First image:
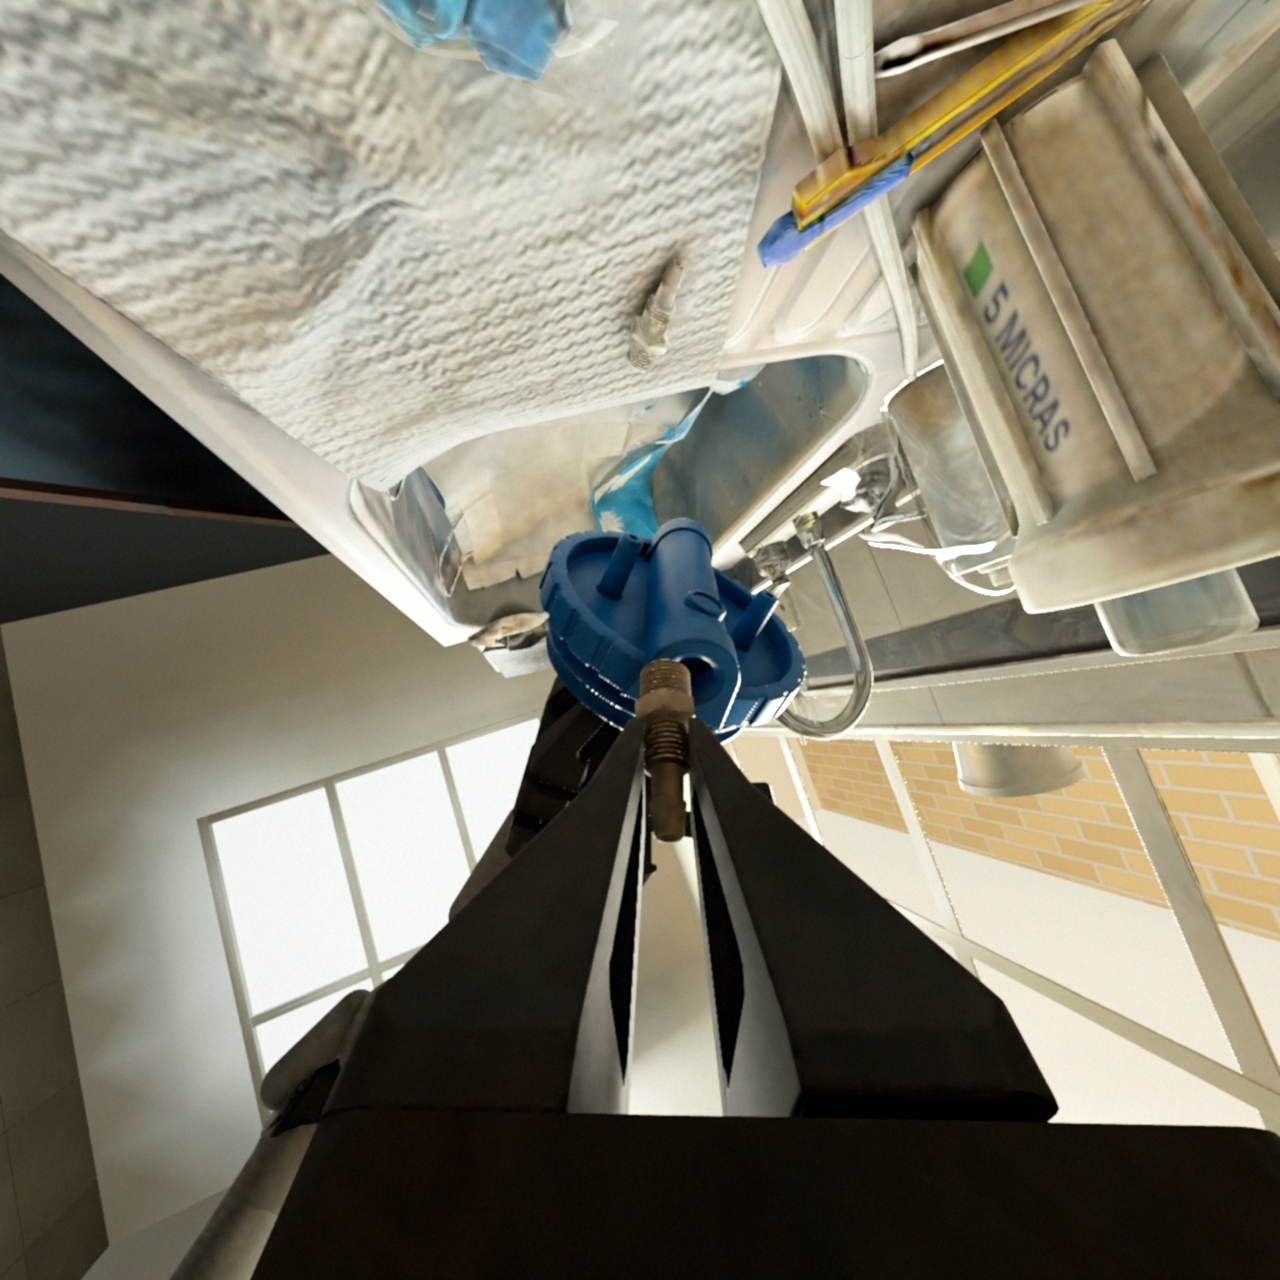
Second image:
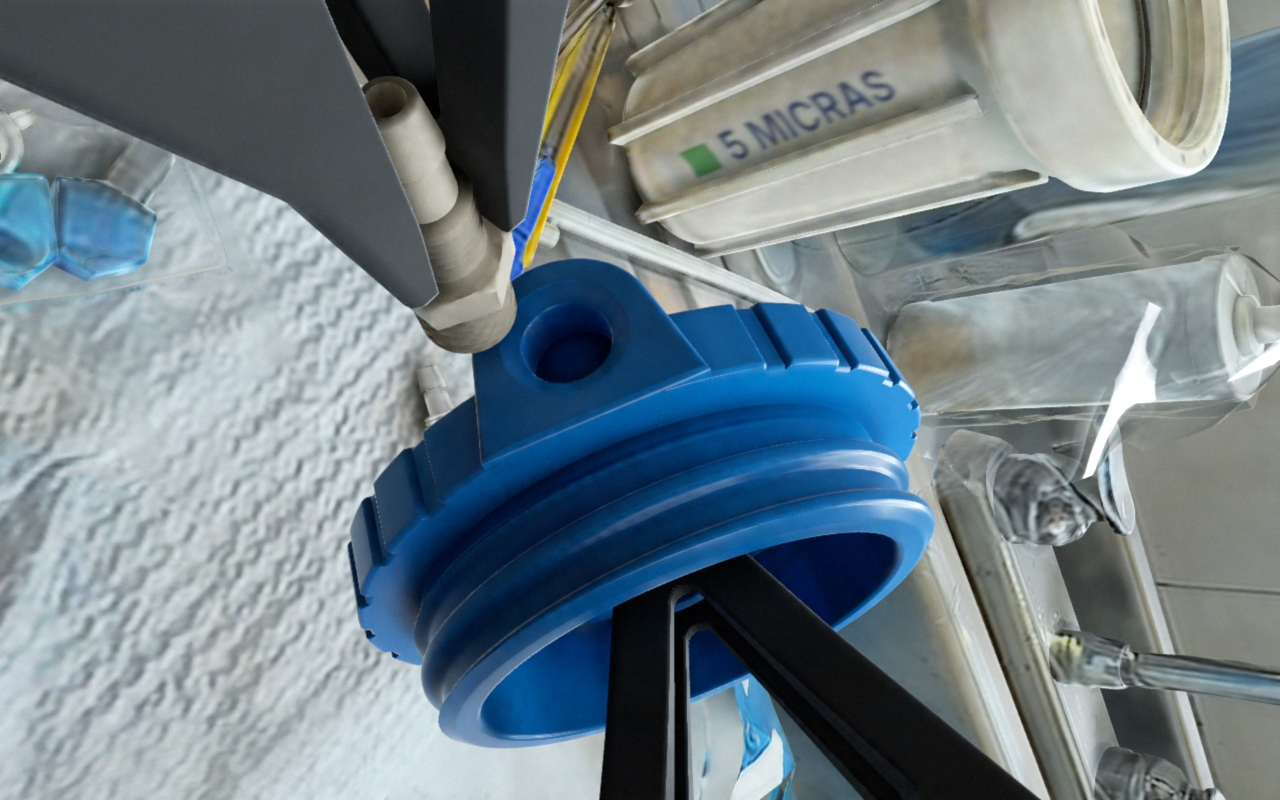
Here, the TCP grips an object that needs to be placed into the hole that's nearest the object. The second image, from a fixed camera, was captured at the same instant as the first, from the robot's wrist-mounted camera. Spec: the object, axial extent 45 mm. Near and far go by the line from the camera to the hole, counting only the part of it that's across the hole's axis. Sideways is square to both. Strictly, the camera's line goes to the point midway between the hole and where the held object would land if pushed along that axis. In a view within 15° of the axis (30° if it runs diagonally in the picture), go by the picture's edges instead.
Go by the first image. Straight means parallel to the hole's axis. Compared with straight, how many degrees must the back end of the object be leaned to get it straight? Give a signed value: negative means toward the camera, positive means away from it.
-13°
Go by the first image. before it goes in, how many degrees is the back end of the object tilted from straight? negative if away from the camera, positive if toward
-13°
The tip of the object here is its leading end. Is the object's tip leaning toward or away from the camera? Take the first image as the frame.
It's leaning toward the camera.
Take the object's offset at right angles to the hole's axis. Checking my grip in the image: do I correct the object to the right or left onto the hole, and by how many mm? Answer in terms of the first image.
Right, 7.6 mm
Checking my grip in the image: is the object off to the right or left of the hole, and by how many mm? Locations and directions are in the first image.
Left, 7.6 mm
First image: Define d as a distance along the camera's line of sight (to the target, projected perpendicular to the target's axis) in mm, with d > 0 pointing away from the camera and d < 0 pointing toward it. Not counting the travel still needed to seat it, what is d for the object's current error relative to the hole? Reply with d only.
-8.5
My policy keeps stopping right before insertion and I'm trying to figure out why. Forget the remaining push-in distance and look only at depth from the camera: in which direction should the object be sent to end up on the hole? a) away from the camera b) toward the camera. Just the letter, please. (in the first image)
a
